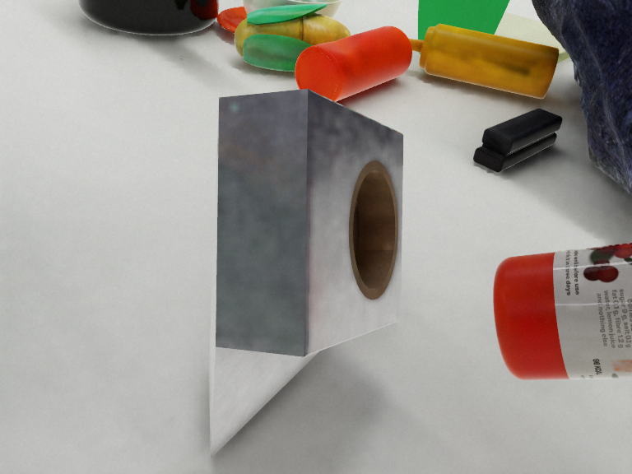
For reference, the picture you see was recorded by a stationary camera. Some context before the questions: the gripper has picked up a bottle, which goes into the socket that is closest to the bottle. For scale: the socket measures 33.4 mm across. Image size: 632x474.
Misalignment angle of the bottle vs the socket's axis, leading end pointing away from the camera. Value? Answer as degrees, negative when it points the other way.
1.8

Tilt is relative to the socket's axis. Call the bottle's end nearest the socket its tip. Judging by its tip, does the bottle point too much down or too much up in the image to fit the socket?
down

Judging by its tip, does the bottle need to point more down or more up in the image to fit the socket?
up

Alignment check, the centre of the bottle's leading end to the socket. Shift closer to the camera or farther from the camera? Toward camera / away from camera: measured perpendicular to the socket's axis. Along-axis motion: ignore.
Closer
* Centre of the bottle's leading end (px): [504, 318]
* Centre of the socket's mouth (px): [376, 230]
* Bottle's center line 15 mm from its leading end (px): [565, 314]
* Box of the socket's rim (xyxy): [353, 170, 395, 289]
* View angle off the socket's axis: 69.4°
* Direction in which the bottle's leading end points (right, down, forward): [-0.88, 0.13, 0.46]
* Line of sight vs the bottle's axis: 78.7°
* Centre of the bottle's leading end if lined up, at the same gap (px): [504, 231]
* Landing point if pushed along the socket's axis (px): [378, 309]
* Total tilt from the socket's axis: 8.5°
